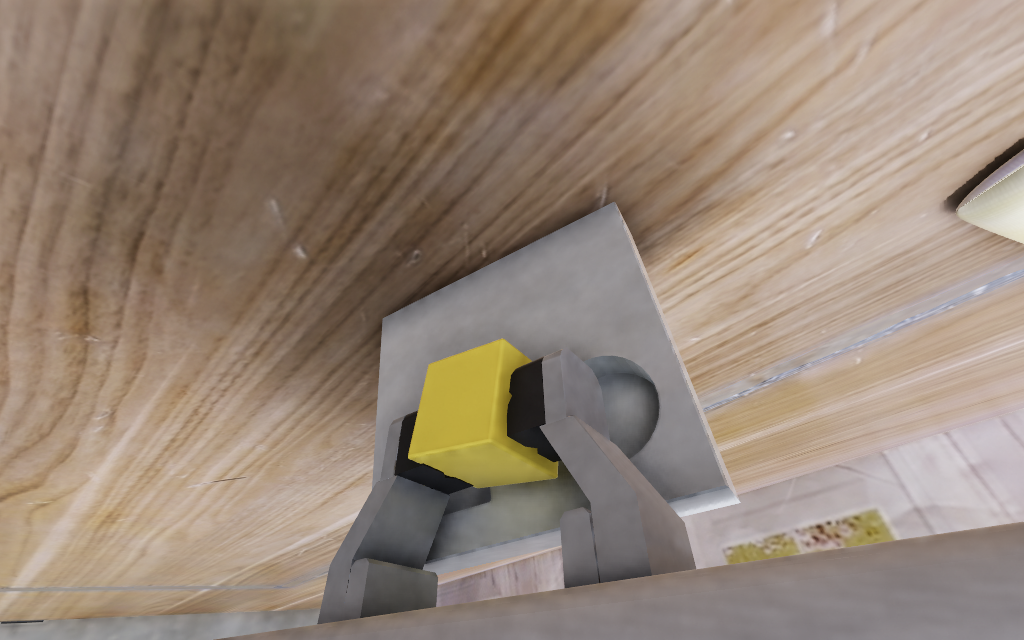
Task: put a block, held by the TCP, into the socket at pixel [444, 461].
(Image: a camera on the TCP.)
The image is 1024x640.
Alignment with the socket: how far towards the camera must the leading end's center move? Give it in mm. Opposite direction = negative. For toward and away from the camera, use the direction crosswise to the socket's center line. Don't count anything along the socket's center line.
-22
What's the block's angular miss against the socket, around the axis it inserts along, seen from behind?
11 degrees clockwise
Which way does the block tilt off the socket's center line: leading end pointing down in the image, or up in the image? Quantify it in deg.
down, 1°
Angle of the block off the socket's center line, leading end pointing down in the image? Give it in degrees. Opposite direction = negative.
1
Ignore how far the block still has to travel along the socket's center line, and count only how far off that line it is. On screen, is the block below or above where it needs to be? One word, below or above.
above
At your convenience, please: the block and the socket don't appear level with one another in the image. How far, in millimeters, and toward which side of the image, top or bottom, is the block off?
Toward the top, 15 mm
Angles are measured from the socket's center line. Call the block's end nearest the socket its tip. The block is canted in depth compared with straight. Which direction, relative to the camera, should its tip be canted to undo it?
Away from the camera
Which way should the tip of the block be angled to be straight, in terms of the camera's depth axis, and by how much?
Away from the camera, 9°
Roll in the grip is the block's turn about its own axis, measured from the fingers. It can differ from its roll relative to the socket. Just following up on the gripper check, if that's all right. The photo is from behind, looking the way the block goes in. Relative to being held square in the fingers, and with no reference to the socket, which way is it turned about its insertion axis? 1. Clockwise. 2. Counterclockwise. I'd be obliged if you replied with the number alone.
1
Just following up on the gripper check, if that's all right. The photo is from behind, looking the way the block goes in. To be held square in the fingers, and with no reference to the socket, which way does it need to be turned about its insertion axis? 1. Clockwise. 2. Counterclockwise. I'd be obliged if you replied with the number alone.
2
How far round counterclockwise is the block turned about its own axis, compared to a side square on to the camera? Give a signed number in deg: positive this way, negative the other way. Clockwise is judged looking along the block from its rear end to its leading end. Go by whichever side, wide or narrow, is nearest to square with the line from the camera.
32
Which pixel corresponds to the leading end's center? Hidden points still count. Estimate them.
(519, 435)
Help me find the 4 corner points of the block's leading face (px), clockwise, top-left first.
(488, 401), (561, 382), (558, 479), (477, 489)
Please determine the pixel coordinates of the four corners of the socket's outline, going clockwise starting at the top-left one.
(405, 429), (482, 400), (491, 501), (403, 527)
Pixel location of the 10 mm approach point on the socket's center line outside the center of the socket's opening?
(421, 452)
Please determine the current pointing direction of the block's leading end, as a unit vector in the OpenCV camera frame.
[0.60, 0.51, 0.62]
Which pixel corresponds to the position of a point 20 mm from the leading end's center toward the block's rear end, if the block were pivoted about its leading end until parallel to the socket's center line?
(476, 410)
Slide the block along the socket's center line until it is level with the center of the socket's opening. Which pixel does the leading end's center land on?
(524, 438)
